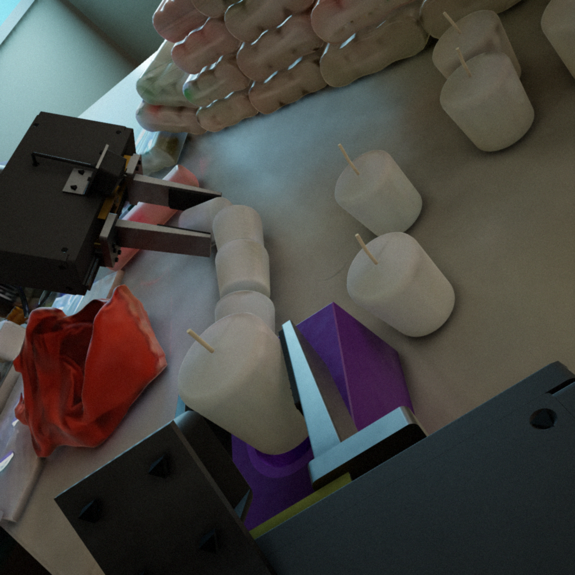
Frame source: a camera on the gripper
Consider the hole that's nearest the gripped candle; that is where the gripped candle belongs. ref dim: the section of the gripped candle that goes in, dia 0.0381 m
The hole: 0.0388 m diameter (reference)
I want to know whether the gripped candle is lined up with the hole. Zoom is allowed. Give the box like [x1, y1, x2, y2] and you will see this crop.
[130, 220, 420, 510]
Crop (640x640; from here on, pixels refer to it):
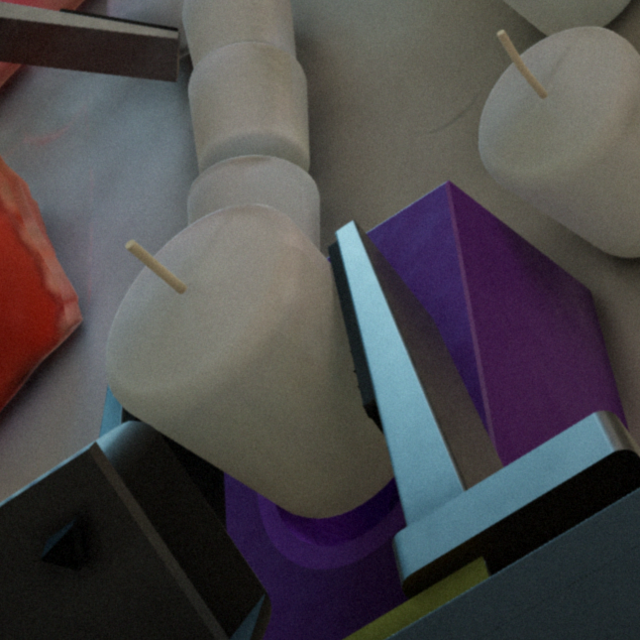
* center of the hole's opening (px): (347, 438)
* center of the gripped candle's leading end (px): (348, 429)
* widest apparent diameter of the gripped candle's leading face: 197 px
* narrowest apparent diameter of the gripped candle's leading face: 131 px
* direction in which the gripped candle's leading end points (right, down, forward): [0.58, 0.61, 0.54]
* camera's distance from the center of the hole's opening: 21.8 cm
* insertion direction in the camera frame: [0.67, 0.50, 0.56]
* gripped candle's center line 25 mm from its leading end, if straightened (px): (246, 374)
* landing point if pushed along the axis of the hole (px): (371, 442)

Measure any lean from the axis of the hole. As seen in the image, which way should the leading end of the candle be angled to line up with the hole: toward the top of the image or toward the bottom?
top

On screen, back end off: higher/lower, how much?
Higher, 9°

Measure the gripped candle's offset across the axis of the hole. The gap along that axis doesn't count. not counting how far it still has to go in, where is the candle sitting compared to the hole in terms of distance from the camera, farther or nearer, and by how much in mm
nearer, 6 mm

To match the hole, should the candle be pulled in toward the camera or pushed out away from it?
Pushed out

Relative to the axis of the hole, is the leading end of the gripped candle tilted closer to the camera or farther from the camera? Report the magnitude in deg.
1° farther
